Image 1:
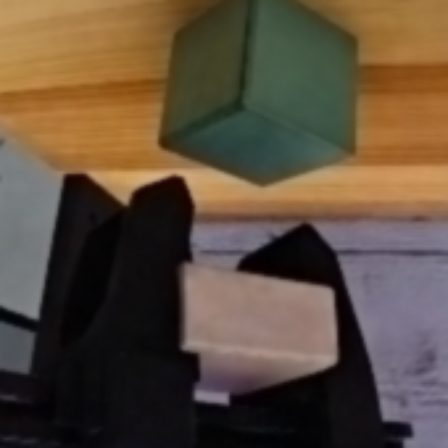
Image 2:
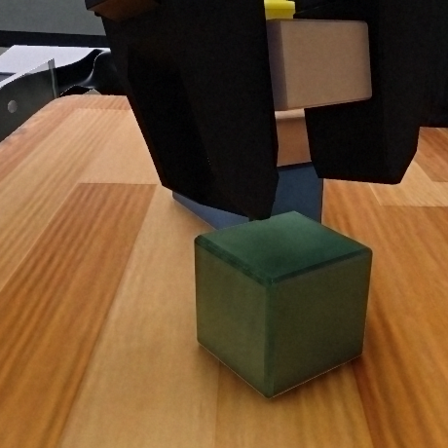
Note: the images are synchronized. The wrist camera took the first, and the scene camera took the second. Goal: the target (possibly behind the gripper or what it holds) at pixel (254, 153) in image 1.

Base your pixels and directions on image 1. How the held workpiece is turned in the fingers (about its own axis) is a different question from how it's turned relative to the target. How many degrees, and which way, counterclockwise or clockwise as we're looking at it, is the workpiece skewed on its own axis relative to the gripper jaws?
9 degrees counterclockwise
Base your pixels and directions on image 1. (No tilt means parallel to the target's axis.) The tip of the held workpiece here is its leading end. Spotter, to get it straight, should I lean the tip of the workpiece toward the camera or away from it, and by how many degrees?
Toward the camera, 9°
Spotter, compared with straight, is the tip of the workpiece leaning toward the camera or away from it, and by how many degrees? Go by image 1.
Away from the camera, 9°
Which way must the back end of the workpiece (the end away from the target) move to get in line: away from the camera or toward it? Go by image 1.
Away from the camera
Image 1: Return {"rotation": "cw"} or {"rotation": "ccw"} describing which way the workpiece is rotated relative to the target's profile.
{"rotation": "ccw"}
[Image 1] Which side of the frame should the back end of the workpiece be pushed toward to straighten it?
Left
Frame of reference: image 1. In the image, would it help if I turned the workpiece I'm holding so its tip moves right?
Yes
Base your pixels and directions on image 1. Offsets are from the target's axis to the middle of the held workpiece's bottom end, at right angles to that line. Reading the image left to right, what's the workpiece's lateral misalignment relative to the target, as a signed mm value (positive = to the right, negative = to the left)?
-3 mm
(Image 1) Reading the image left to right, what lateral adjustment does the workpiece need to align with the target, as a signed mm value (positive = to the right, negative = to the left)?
+3 mm
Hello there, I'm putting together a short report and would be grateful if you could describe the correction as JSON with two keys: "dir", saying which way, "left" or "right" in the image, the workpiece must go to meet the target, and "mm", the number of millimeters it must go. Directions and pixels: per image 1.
{"dir": "right", "mm": 3}
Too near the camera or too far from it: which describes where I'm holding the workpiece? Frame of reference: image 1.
Too near the camera.
